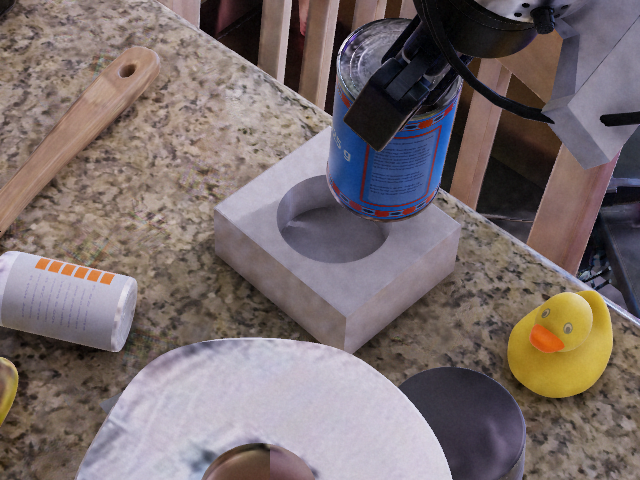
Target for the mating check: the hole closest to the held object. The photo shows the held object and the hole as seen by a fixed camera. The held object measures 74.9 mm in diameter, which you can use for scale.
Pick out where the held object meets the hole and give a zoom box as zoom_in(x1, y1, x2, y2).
zoom_in(220, 20, 520, 320)
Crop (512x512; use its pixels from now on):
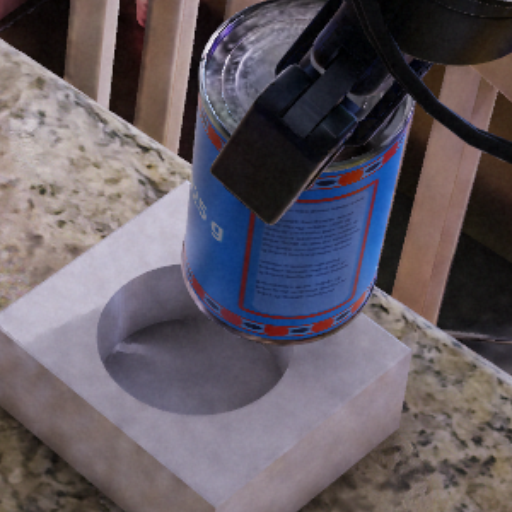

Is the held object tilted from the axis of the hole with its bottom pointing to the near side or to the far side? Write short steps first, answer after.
If it were straight, the held object would be seen about 42° from end-on
It's seen about 35° from end-on
Its tail end leans 42 - 35 = 7° to the near side, so its bottom points to the far side
So: far side

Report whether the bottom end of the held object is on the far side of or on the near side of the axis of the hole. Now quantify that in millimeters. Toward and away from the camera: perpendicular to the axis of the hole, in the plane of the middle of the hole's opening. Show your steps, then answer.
Bottom at [279, 263], hole at [195, 337]
Gap along the axis ≈ 30.3 mm
Pushed straight in, it lands at [273, 314]
Its miss has a component of 29.3 px to the far side
Scale that way ≈ 1.97 px/mm
Offset = 29.3 / 1.97 = 14.9 mm
So: 14.9 mm to the far side

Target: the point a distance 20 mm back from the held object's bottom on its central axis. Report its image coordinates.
[283, 233]

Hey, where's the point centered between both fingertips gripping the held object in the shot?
[310, 140]

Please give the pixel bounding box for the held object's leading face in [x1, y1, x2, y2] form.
[181, 184, 376, 346]

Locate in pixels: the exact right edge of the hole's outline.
[293, 345]

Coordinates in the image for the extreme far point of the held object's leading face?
[285, 184]

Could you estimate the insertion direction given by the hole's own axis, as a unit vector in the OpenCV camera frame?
[-0.03, 0.62, 0.78]
